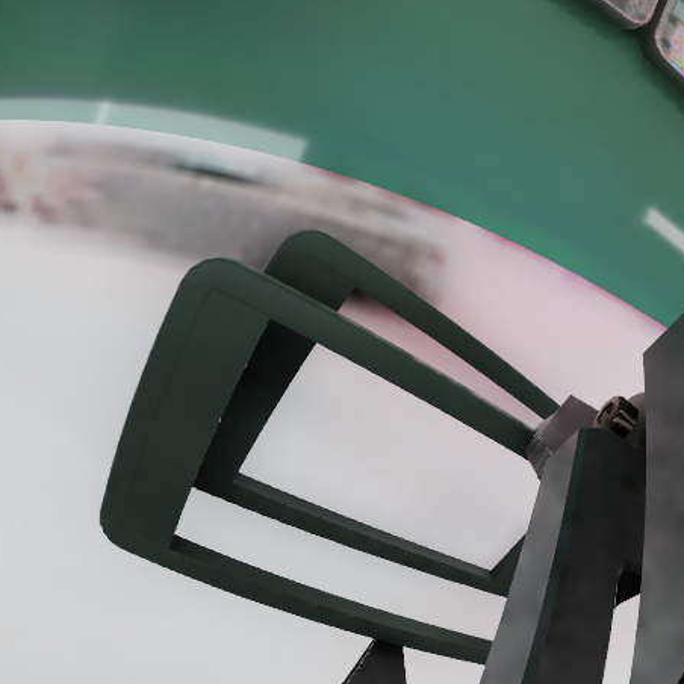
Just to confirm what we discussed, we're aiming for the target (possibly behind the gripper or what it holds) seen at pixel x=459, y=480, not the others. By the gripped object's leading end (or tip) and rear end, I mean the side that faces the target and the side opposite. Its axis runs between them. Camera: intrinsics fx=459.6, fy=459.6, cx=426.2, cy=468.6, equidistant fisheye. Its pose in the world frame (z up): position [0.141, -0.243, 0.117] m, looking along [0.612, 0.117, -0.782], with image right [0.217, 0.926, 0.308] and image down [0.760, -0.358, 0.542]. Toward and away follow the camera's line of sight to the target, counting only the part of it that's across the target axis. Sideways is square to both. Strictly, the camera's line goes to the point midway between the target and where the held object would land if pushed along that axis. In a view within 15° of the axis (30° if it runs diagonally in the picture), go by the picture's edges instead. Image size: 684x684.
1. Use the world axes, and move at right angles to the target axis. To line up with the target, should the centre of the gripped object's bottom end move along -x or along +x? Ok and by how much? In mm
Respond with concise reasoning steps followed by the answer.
Move right ≈ 15.0 mm, along [-0.19, 0.98, 0.00]
Move farther from the camera ≈ 7.5 mm, along [0.98, 0.19, 0.00]
x: 15.0 × -0.19 + 7.5 × 0.98 = 4.5 mm
=> +x, 4.5 mm
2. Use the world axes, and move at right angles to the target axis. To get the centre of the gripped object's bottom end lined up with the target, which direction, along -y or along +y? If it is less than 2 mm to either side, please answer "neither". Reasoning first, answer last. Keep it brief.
Move right ≈ 15.0 mm, along [-0.19, 0.98, 0.00]
Move farther from the camera ≈ 7.5 mm, along [0.98, 0.19, 0.00]
y: 15.0 × 0.98 + 7.5 × 0.19 = 16.1 mm
=> +y
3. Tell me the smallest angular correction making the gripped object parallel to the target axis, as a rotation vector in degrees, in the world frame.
[-3, 8, 0]
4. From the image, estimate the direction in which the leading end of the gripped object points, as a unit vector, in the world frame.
[0.13, 0.05, -0.99]
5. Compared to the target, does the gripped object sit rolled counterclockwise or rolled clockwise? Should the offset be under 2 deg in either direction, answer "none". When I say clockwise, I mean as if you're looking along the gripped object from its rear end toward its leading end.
counterclockwise
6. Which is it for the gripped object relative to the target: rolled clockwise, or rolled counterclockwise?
counterclockwise
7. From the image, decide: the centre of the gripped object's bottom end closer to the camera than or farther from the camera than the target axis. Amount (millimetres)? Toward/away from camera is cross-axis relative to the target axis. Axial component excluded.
closer, 7.5 mm
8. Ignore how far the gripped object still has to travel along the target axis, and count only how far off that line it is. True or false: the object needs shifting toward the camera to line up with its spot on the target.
False
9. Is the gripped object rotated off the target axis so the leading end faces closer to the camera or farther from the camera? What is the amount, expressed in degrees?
farther, 8 deg
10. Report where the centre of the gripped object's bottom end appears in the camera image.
(428, 529)
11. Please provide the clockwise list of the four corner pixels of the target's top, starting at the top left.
(301, 214), (649, 482), (532, 607), (156, 474)
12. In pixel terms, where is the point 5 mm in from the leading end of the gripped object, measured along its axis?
(433, 540)
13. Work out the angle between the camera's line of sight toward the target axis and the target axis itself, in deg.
42 deg
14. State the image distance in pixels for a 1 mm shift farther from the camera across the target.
2.3
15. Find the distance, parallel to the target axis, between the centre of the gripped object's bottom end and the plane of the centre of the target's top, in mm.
19.6 mm
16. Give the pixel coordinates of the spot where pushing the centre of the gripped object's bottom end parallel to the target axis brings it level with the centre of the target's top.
(409, 488)
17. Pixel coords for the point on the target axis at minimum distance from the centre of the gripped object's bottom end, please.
(484, 519)
